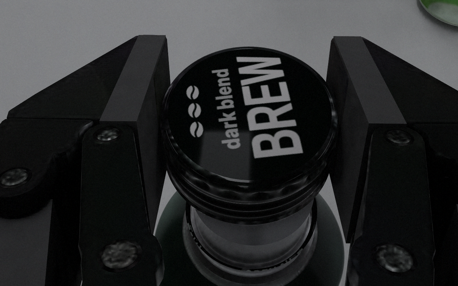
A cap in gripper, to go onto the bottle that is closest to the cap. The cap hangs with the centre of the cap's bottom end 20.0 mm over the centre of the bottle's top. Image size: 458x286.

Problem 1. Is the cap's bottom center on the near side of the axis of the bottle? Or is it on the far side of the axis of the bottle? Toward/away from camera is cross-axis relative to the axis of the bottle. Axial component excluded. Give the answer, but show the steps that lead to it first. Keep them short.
Bottom at (247, 153), bottle at (252, 186)
Gap along the axis ≈ 20.0 mm
Pushed straight on, it lands at (246, 191)
Its miss has a component of 5.4 px to the near side
Scale that way ≈ 3.28 px/mm
Offset = 5.4 / 3.28 = 1.6 mm
Answer: near side

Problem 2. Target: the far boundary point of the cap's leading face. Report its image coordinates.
(250, 91)

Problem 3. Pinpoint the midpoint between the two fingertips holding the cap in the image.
(248, 88)

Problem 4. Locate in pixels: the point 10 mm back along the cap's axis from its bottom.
(248, 129)

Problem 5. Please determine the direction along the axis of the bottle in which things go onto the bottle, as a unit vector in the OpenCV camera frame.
[0.02, 0.54, 0.84]

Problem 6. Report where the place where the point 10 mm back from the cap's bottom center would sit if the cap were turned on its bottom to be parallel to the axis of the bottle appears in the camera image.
(248, 129)
